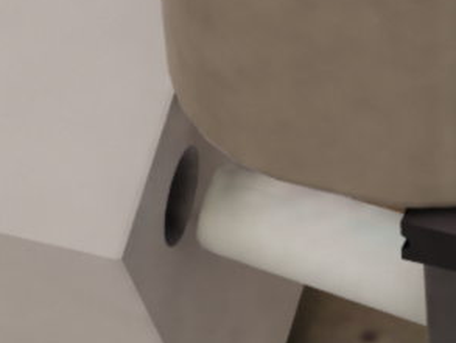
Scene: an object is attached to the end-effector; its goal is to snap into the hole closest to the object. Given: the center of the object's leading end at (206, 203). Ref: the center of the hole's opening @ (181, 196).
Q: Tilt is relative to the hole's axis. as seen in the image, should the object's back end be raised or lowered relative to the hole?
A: it should be raised.
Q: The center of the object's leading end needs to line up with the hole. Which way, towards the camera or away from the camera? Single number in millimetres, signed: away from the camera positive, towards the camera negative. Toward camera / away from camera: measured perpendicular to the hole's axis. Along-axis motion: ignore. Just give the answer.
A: -2
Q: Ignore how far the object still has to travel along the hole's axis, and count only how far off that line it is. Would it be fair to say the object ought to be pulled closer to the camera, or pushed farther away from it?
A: pulled
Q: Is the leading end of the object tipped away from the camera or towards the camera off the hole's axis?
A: Towards
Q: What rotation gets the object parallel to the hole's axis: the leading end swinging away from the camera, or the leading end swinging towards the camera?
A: Away
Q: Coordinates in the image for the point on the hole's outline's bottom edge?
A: (170, 247)
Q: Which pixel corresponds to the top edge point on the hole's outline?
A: (193, 144)
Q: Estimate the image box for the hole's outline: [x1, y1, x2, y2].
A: [164, 144, 198, 247]
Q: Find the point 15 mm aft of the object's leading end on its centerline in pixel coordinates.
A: (332, 242)
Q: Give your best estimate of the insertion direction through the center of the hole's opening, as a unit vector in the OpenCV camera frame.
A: [-0.94, -0.21, 0.28]
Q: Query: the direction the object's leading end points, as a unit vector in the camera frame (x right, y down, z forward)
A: [-0.94, -0.29, 0.19]
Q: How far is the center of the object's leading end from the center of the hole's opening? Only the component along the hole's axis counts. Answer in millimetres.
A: 3 mm
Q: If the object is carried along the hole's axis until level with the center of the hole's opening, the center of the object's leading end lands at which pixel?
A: (184, 198)
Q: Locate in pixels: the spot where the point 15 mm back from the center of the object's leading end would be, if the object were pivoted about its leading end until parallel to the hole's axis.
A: (332, 232)
